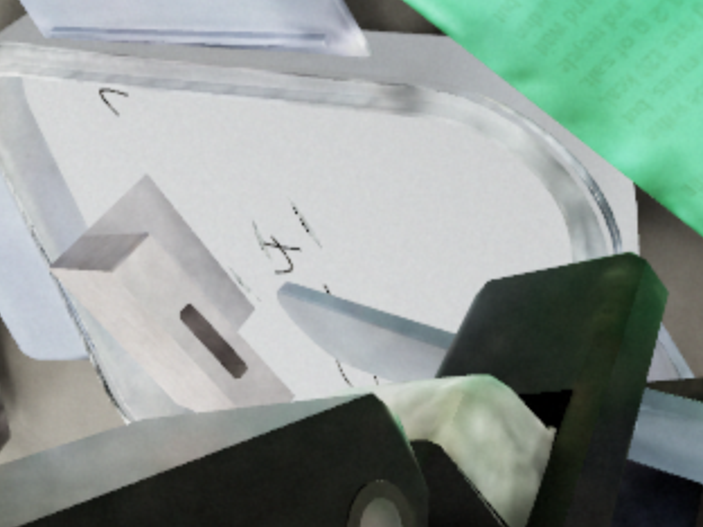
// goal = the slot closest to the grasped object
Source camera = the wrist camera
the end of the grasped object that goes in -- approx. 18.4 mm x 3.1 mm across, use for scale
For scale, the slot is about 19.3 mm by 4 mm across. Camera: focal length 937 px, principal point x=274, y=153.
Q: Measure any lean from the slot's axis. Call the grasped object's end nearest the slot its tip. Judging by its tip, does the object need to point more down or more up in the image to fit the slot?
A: down
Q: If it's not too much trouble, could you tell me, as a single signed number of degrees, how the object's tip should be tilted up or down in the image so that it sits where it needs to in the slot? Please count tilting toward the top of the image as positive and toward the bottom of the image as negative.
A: -4°
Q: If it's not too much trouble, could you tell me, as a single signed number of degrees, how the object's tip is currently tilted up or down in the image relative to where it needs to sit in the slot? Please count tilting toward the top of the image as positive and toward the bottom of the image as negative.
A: +4°
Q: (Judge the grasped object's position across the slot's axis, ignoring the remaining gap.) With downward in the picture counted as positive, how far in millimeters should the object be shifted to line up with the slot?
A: +7 mm
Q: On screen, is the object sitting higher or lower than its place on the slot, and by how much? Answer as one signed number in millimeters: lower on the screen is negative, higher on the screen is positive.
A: +7 mm
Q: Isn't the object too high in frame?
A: Yes
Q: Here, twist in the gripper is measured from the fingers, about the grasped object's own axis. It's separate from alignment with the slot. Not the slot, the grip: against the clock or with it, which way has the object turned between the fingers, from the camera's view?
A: against
